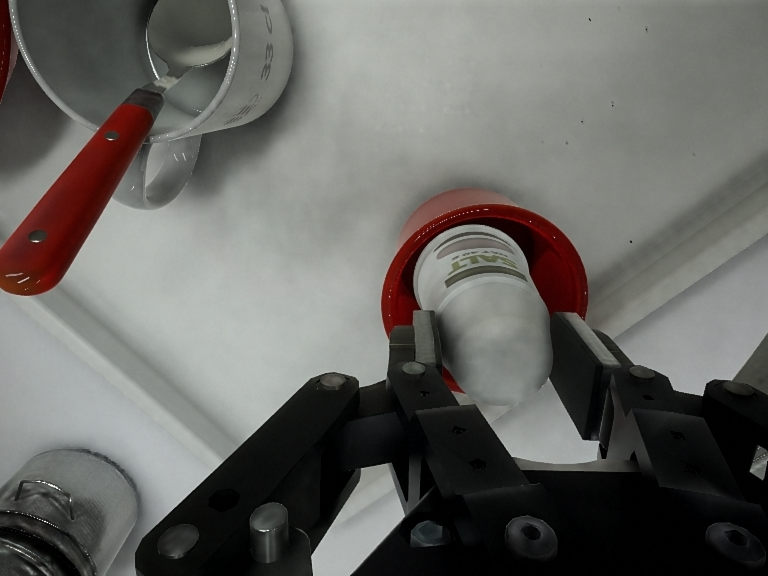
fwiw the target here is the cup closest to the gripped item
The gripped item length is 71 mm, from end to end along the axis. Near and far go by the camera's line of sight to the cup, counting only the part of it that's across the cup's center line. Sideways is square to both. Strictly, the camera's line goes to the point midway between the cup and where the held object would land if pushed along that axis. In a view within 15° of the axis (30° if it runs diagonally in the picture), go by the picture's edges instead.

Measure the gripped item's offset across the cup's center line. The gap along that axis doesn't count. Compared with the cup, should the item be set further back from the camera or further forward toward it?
Further back
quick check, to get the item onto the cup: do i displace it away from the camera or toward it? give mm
away from the camera, 21.3 mm
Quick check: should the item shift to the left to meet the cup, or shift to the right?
It should shift to the right.
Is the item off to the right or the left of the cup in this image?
The left
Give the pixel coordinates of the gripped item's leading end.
(470, 279)
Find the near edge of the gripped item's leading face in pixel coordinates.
(450, 228)
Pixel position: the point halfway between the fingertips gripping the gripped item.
(489, 339)
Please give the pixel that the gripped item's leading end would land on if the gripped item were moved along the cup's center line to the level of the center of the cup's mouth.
(464, 264)
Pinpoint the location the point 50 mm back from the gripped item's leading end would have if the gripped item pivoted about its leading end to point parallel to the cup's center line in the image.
(490, 333)
